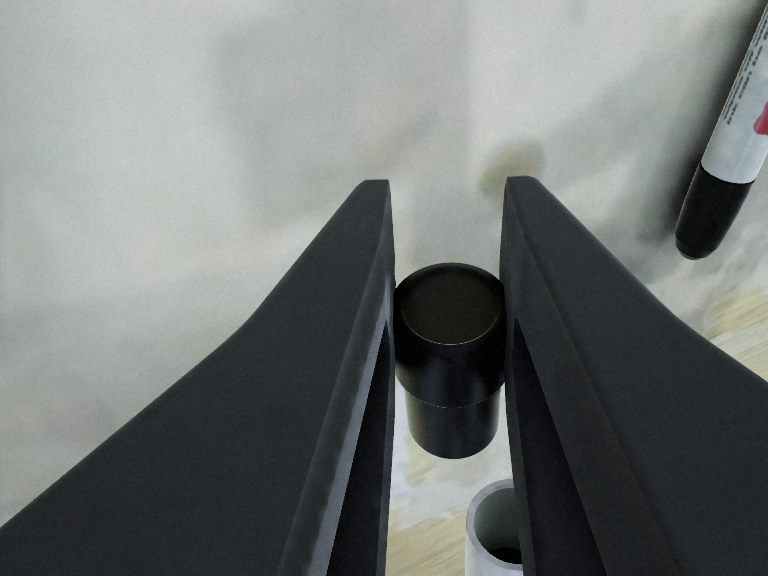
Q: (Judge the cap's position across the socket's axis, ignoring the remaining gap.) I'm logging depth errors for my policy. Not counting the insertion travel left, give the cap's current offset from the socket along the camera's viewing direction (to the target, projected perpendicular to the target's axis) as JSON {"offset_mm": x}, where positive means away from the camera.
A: {"offset_mm": 4.5}
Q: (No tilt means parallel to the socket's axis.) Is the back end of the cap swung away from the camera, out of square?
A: No
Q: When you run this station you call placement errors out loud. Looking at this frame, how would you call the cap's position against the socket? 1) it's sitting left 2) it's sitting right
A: 1
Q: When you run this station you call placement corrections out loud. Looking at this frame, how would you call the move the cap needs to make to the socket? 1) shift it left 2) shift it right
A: 2
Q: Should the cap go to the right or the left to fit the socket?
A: It should go to the right.
